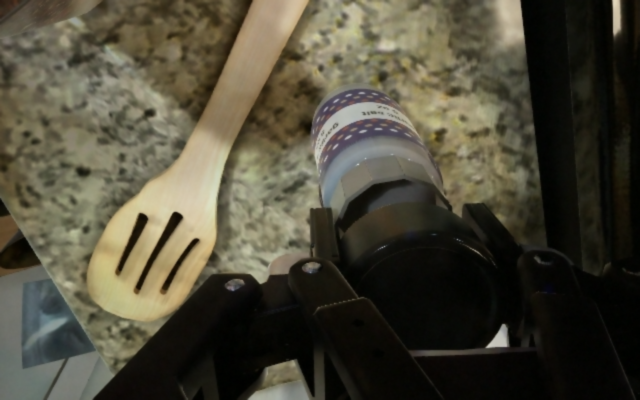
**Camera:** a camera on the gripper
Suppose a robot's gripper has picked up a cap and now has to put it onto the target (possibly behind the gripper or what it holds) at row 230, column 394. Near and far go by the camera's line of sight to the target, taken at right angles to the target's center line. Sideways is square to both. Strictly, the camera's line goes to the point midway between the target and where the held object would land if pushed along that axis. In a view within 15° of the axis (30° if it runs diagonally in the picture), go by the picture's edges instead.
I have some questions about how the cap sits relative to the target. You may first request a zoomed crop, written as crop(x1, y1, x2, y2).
crop(260, 90, 520, 350)
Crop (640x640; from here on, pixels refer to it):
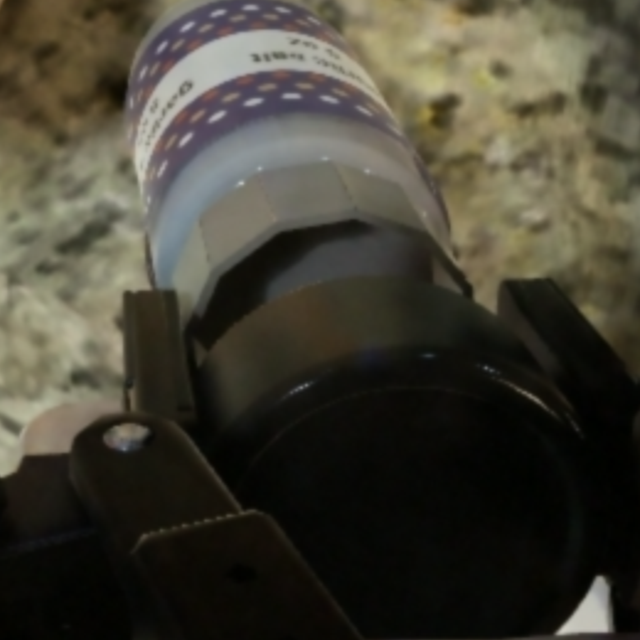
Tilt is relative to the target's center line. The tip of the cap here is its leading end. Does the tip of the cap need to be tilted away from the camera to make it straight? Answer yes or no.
no
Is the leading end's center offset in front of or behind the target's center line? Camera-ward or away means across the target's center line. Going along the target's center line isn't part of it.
Behind
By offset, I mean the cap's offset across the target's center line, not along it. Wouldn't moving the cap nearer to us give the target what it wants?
Yes
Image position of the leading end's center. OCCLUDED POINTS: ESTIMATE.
[359, 440]
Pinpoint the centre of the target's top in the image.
[330, 346]
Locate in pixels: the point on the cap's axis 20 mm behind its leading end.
[396, 537]
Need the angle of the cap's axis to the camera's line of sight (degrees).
32.8 degrees
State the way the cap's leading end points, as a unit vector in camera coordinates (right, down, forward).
[-0.04, -0.39, 0.92]
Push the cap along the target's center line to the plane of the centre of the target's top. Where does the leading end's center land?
[333, 368]
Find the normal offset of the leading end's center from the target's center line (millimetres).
3 mm
